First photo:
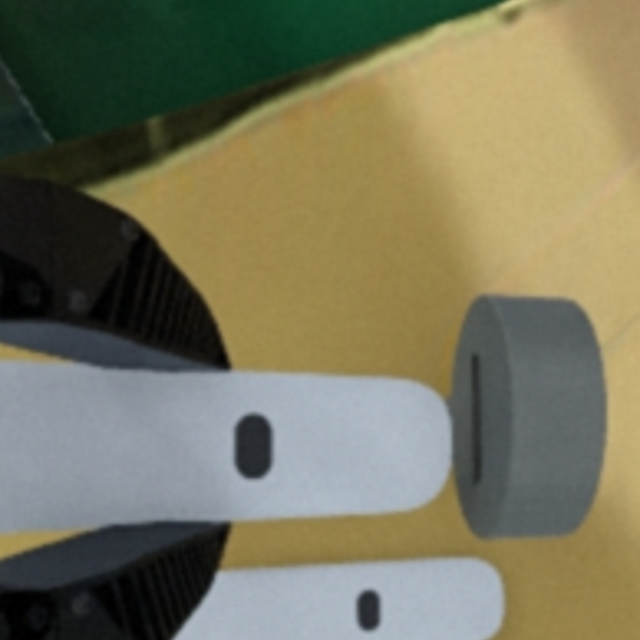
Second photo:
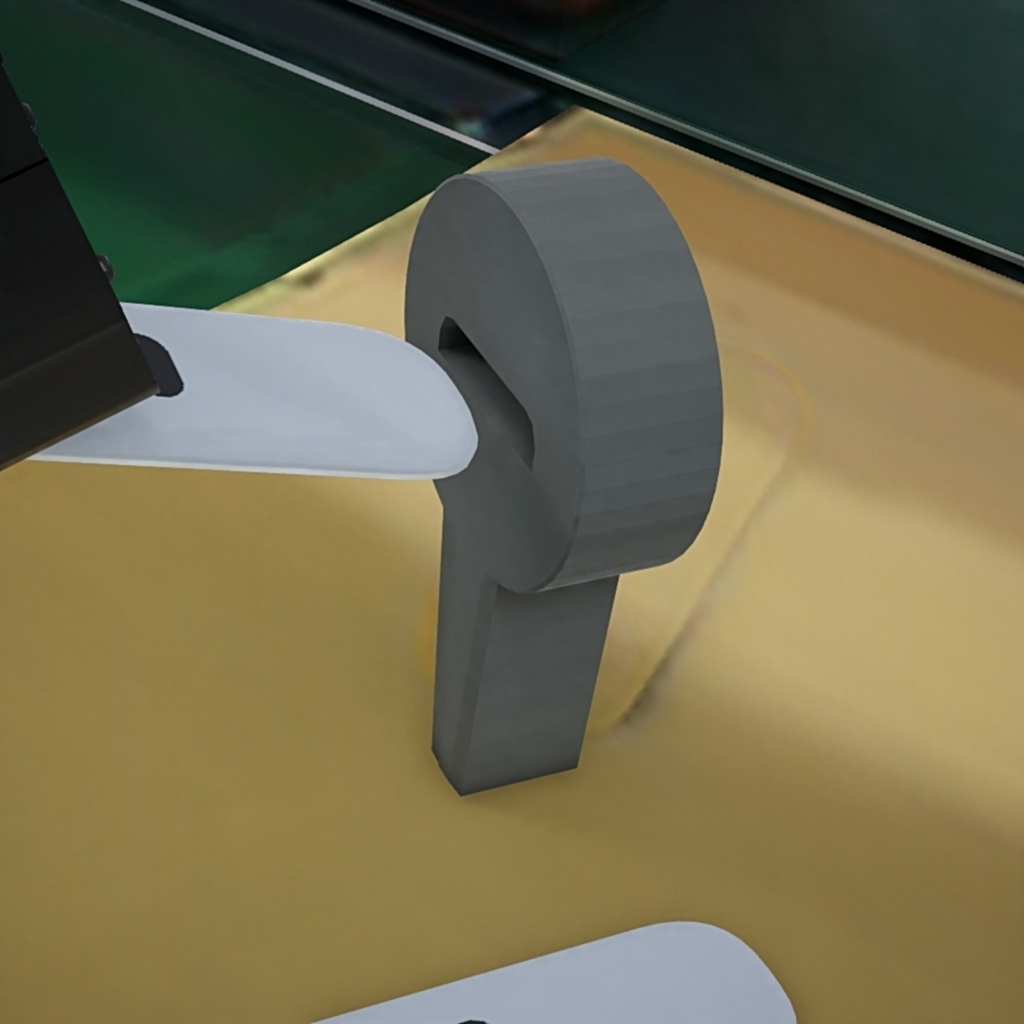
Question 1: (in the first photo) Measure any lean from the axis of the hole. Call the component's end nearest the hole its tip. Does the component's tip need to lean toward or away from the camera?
It needs to lean toward the camera.
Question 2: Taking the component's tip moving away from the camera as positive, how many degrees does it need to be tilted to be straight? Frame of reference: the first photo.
-15.3°
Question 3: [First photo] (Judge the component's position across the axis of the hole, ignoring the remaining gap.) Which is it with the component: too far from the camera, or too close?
Too close to the camera, 4 mm.
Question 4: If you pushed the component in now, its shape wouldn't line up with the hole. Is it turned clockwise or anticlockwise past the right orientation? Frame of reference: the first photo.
It's turned clockwise past it.
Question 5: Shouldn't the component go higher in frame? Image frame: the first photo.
Yes
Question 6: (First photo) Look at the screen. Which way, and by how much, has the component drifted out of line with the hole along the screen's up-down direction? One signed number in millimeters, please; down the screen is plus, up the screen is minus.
+8 mm
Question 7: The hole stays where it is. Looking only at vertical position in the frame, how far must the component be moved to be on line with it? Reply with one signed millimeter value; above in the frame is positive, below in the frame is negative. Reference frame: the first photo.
+8 mm
